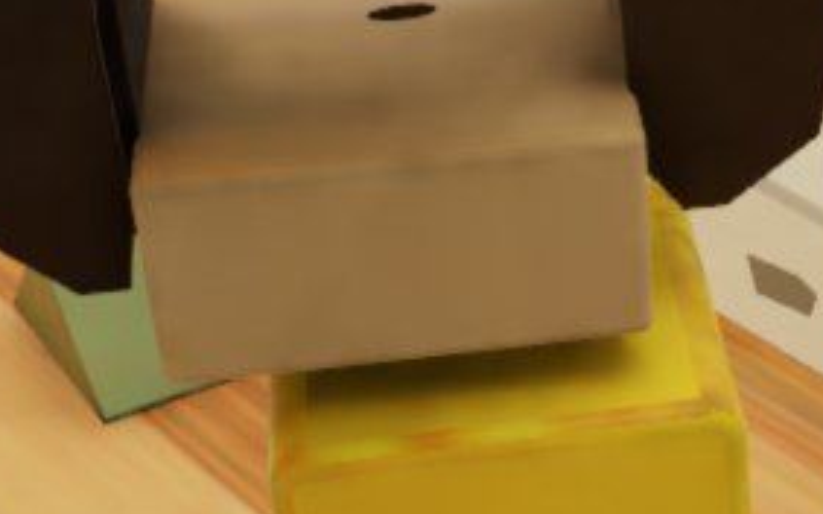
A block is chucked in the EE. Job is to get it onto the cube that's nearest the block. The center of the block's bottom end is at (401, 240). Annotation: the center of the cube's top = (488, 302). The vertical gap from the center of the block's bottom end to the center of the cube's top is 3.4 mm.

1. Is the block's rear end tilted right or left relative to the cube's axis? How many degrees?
0 deg
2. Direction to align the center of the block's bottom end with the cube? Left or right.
Right
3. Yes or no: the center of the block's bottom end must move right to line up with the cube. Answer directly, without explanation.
Yes
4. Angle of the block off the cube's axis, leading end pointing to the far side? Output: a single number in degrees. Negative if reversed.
1
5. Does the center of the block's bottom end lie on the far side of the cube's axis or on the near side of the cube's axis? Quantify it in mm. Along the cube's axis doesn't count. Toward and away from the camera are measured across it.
3.4 mm to the far side
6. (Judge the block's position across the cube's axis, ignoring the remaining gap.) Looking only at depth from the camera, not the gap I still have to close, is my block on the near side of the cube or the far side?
It's on the far side.
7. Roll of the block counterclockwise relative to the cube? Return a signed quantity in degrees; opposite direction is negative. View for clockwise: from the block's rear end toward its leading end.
0
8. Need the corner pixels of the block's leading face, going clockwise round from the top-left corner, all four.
(182, 157), (606, 109), (656, 336), (164, 392)
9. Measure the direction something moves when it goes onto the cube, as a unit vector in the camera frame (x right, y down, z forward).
[0.09, 0.87, 0.48]
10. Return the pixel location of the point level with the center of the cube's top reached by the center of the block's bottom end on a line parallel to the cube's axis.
(407, 284)
